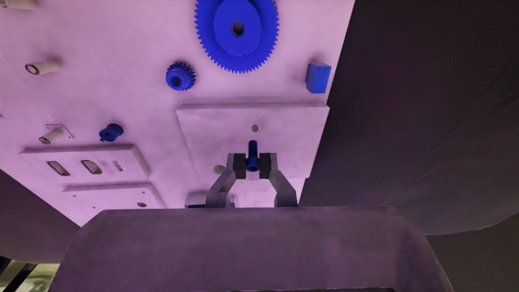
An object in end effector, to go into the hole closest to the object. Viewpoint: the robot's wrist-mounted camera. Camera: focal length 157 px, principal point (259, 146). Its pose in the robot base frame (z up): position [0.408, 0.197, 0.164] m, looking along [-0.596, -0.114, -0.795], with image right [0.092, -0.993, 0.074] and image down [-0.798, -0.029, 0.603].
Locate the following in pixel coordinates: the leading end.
(252, 142)
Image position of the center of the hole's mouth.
(254, 128)
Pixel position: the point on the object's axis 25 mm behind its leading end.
(252, 165)
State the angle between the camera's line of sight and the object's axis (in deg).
51°
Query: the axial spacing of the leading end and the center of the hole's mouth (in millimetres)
23.6 mm
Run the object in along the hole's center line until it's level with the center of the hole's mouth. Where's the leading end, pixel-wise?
(252, 129)
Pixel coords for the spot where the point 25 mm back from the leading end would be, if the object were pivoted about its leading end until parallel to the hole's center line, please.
(254, 160)
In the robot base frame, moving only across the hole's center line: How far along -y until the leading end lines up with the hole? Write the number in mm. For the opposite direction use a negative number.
3.0
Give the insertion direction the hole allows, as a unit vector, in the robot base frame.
[0.00, 0.00, -1.00]
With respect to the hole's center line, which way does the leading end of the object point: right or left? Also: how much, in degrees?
right, 4°
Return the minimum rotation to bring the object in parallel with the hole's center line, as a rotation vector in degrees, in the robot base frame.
[2, 16, 0]
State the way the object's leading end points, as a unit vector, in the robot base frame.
[0.27, -0.03, -0.96]
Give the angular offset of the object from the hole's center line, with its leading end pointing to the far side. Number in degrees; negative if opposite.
-15
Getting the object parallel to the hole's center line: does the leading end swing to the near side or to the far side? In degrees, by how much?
far side, 15°
